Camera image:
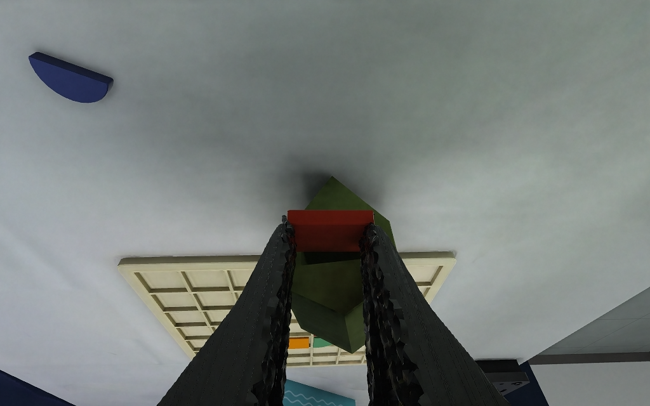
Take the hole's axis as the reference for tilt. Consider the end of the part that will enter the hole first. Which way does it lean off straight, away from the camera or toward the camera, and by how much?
Away from the camera, 18°

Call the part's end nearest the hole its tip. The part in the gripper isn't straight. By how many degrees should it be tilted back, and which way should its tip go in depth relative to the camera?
18°, tip toward the camera

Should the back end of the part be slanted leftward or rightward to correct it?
It should be slanted leftward.

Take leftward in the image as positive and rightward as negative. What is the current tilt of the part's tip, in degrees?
7°

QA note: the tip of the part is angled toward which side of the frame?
Left

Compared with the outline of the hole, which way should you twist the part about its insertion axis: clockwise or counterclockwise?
Twist it counterclockwise.

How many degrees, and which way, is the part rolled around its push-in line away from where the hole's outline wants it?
2° clockwise.

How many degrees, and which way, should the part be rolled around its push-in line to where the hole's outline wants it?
2° counterclockwise.

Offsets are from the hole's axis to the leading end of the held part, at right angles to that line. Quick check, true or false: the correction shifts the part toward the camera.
False

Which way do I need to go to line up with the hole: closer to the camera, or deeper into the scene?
Deeper into the scene.

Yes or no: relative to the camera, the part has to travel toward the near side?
No

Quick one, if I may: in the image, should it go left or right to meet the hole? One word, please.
right

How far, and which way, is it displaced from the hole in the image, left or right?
3.9 mm left
